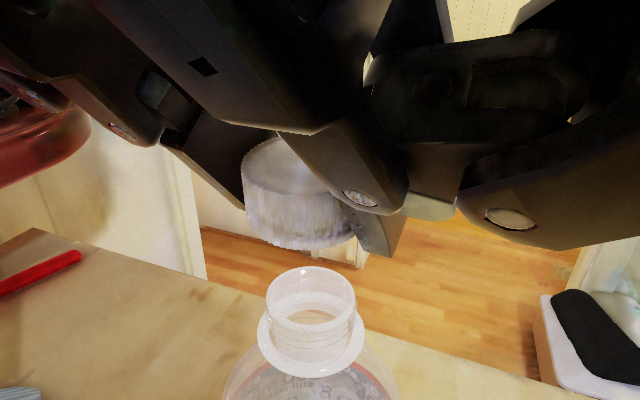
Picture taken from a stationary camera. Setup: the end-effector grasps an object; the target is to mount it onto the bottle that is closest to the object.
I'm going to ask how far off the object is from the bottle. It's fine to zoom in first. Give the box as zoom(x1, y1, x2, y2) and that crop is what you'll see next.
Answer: zoom(170, 140, 430, 400)
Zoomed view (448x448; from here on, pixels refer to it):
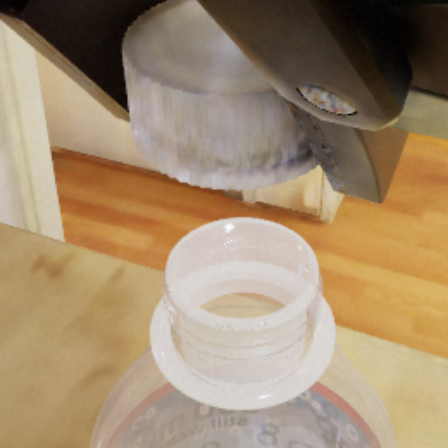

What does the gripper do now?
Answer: Tilt the object's back end 5 degrees away from the camera, pivoting on its leading end. Shift the object 0.9 mm toward the camera. Then slide it straight on.
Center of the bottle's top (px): (242, 265)
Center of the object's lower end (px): (237, 122)
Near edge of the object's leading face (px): (237, 193)
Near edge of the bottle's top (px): (242, 325)
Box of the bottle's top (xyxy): [165, 217, 319, 325]
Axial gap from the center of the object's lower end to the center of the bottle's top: 26.9 mm
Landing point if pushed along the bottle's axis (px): (238, 262)
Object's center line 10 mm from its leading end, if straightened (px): (237, 59)
